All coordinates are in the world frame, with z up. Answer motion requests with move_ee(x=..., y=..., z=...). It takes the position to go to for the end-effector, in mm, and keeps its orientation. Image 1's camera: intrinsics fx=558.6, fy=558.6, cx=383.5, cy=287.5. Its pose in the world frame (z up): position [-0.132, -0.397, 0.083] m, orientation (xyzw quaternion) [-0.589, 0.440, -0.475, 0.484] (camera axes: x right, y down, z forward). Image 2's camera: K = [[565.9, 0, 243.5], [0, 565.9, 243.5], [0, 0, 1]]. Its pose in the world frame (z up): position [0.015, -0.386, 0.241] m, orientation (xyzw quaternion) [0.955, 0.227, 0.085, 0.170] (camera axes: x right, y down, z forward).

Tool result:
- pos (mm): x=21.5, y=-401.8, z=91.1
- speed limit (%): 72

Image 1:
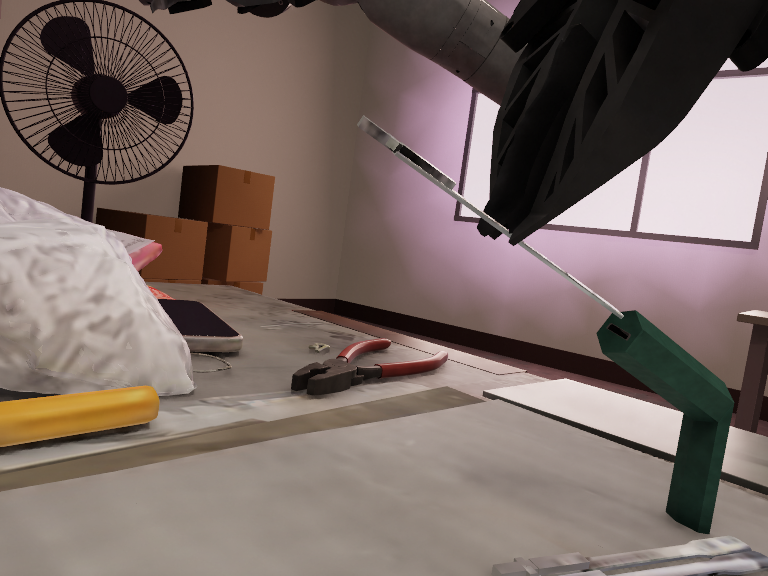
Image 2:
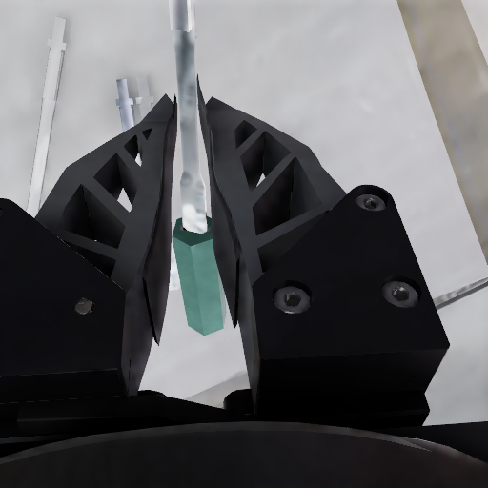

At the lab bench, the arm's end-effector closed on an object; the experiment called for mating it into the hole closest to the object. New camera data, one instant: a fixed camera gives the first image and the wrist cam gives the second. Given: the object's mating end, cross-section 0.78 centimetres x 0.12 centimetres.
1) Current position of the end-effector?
x=21.5, y=-401.8, z=91.1
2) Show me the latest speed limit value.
72%
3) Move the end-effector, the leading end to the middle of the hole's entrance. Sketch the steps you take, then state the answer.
Now at x=21.5, y=-401.8, z=91.1
Move by x=0.4, y=-0.9, z=-5.3
x: 21.5 + 0.4 = 21.9
y: -401.8 - 0.9 = -402.7
z: 91.1 - 5.3 = 85.8
Final answer: move_ee(x=21.9, y=-402.7, z=85.8)
